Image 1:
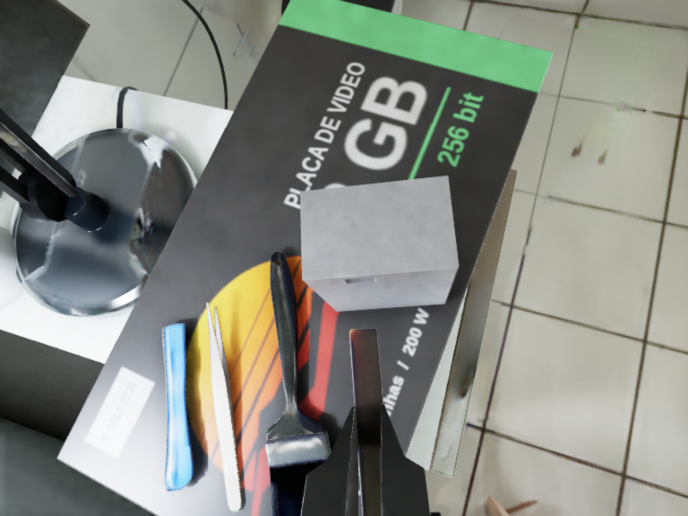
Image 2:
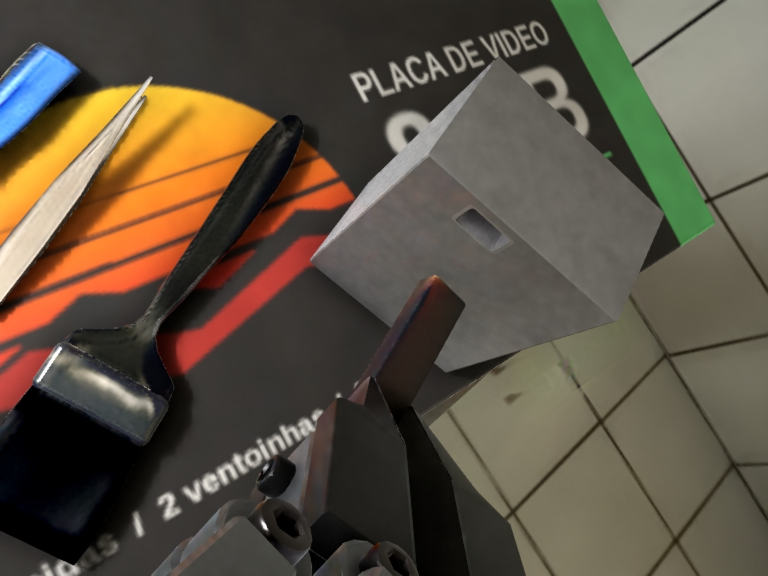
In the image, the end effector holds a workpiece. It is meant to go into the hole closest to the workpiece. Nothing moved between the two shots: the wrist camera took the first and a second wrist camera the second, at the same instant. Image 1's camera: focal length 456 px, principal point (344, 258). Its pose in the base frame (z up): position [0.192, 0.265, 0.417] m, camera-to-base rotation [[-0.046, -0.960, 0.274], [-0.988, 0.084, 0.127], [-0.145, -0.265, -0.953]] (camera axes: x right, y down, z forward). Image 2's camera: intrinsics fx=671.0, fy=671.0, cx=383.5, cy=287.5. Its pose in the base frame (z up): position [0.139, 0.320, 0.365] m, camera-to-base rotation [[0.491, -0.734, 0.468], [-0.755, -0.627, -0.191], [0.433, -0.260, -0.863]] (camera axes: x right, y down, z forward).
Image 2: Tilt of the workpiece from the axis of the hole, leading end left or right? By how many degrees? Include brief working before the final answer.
Leading end at (443, 290)
20 mm back along its center line: (400, 365)
If it were straight, that would be at (399, 364)
The difference has a component of 2.1 px right
At about 4.97 px/mm, that's 2.1 / 4.97 = 0.4 mm
Its tail end leans asin(0.4 / 20) = 1° that way, so its leading end points left
So: left, 1°

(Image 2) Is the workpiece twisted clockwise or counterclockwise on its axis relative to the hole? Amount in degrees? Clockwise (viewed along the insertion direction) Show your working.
Across its leading end, its midline runs from (428, 275) to (459, 305)
Matched to the hole, that would run from (425, 276) to (461, 305)
So it's rolled about 9° clockwise
So: clockwise, 9°

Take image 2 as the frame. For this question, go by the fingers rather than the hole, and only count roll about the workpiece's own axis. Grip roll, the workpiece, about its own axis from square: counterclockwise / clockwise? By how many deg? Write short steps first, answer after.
Across its leading end, its midline runs from (428, 275) to (459, 305)
Square in the fingers, that would run from (426, 276) to (461, 305)
So it's rolled about 8° clockwise
So: clockwise, 8°

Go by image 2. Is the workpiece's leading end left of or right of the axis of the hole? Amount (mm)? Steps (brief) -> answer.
Leading end at (443, 290), hole at (482, 230)
Gap along the axis ≈ 18.8 mm
Pushed straight in, it lands at (480, 230)
Its miss has a component of 1.3 px left
Scale that way ≈ 4.39 px/mm
Offset = 1.3 / 4.39 = 0.3 mm
So: left, 0.3 mm
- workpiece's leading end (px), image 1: (362, 329)
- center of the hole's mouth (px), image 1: (360, 280)
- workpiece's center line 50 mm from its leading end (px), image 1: (374, 474)
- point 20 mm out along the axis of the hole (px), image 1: (363, 332)
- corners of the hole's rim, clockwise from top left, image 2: (454, 219), (472, 207), (511, 241), (491, 252)
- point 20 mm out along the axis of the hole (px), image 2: (442, 295)
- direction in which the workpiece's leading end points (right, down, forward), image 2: [0.47, -0.75, 0.47]
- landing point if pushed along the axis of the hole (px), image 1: (360, 280)

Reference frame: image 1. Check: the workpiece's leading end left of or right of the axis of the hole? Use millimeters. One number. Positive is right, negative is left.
-0.2
